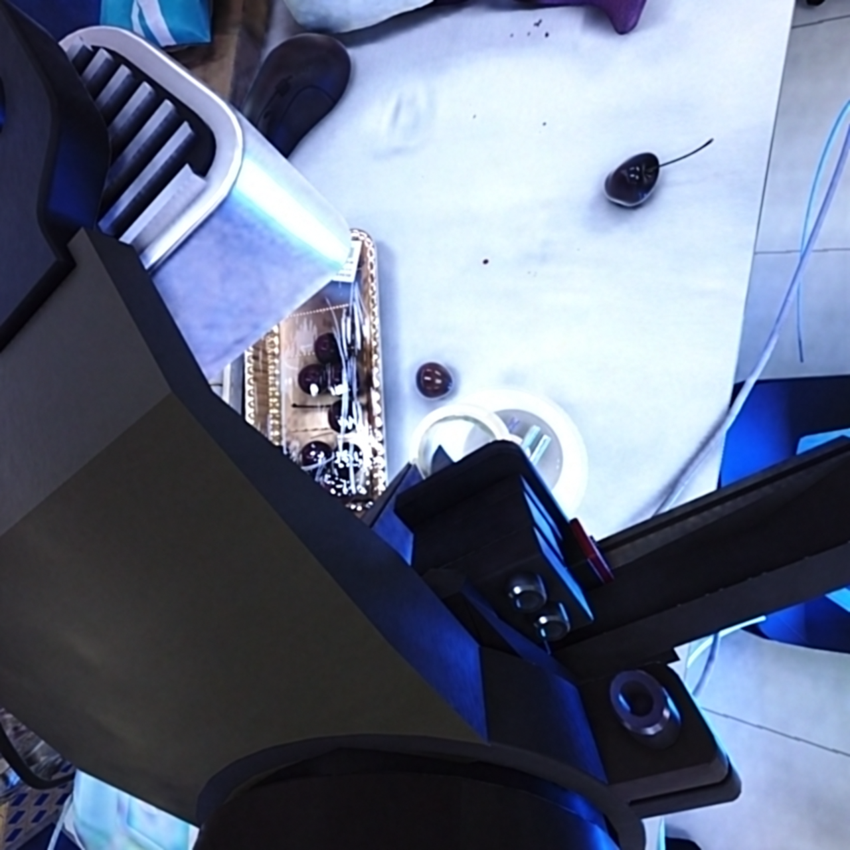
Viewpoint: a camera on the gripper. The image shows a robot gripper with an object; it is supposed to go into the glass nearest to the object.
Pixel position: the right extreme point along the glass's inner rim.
(580, 466)
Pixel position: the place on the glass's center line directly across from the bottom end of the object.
(490, 467)
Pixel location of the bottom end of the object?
(464, 449)
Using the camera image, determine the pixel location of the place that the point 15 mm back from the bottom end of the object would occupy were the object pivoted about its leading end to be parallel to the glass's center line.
(456, 449)
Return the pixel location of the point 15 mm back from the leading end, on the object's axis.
(459, 455)
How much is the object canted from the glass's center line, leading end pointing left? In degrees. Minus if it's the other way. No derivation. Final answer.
5
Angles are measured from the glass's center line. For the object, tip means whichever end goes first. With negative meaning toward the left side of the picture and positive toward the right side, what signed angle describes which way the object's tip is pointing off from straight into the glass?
-5°
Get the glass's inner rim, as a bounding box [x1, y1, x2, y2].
[423, 388, 580, 542]
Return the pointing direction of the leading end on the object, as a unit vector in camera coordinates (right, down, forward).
[0.24, -0.12, 0.96]
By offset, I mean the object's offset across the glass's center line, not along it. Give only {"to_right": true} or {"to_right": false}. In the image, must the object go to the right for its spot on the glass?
{"to_right": true}
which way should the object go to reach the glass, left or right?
right
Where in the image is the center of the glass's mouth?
(495, 464)
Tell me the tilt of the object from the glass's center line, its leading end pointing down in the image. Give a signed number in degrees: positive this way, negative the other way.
-10
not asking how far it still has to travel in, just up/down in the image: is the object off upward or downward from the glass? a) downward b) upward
b
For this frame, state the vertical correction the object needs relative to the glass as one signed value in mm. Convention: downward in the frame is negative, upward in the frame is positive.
-7.8 mm
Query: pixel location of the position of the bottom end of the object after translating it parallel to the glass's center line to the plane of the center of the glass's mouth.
(471, 448)
